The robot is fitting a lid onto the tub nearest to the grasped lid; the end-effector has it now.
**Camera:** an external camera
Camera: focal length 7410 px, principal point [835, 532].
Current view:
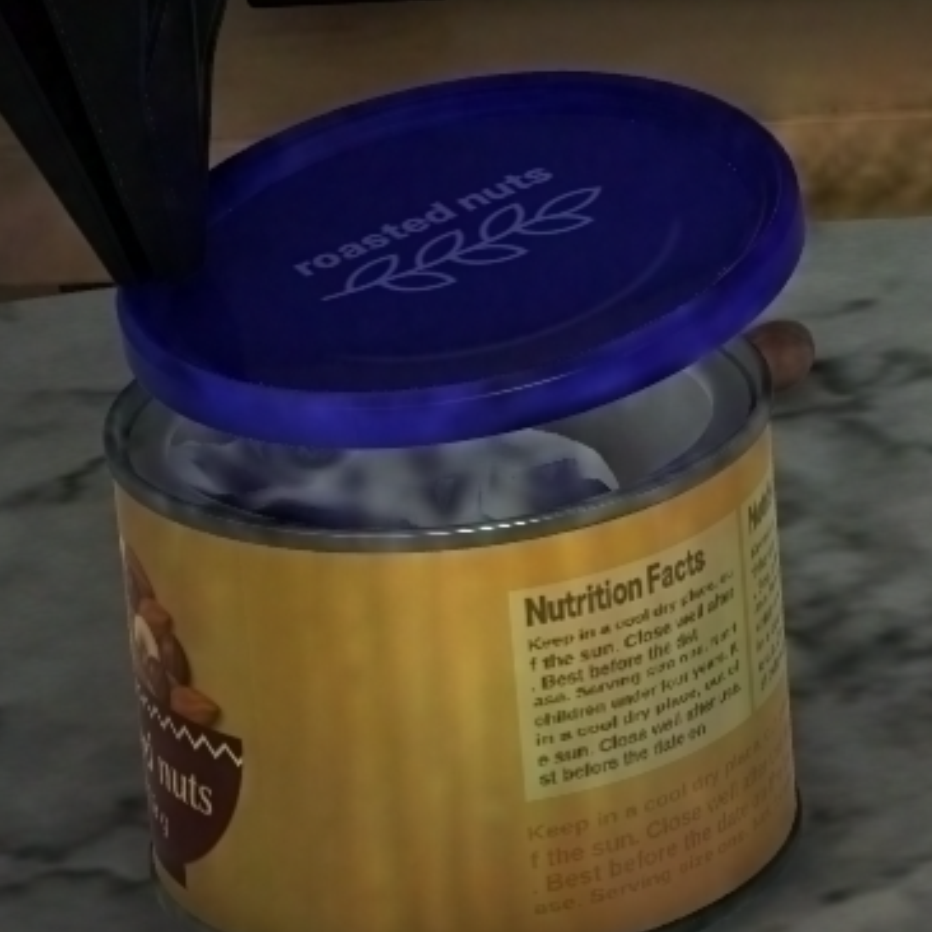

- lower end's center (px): [464, 278]
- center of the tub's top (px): [438, 400]
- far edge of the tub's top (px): [428, 281]
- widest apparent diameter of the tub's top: 675 px
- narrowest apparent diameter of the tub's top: 248 px
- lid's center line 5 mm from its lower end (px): [457, 243]
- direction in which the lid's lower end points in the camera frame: [0.15, 0.86, 0.49]
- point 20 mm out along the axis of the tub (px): [425, 252]
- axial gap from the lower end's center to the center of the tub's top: 13.0 mm
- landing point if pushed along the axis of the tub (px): [472, 373]

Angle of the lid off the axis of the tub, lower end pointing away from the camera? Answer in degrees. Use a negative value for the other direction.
+7

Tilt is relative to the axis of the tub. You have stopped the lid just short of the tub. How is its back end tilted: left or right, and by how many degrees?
Left, 6°

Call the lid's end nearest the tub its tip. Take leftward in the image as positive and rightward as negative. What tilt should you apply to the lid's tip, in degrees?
6°

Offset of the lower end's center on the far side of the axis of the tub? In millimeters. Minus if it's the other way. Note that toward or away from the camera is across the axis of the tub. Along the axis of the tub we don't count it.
+8.1

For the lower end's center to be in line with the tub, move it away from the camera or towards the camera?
towards

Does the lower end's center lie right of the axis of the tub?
yes

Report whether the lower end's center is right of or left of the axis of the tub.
right
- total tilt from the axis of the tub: 9°
